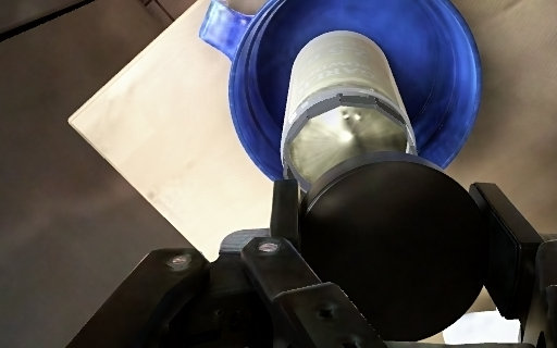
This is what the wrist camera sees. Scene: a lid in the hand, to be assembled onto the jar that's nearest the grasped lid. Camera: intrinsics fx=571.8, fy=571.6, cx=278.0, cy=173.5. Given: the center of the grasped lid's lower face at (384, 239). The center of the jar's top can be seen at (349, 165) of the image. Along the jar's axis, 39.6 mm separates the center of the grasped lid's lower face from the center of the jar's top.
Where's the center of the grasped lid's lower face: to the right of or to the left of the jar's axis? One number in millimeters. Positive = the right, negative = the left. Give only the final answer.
6
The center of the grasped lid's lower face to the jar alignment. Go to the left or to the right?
left
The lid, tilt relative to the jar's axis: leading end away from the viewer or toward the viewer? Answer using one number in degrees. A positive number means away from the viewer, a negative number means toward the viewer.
11.2
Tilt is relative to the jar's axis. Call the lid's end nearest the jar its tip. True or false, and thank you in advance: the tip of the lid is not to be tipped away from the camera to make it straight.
True
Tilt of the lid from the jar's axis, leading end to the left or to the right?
left
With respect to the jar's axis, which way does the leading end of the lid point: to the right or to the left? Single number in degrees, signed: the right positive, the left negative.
-5.5
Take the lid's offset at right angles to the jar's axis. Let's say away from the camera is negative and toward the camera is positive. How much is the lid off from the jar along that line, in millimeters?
-6 mm
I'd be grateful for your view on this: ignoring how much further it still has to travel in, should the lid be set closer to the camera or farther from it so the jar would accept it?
closer
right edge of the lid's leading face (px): (476, 221)
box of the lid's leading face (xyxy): [292, 151, 476, 322]
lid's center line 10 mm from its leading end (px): (390, 252)
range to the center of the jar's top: 19.8 cm
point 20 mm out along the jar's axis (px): (353, 192)
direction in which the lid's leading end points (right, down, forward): [0.00, -0.22, 0.97]
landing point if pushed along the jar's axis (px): (371, 179)
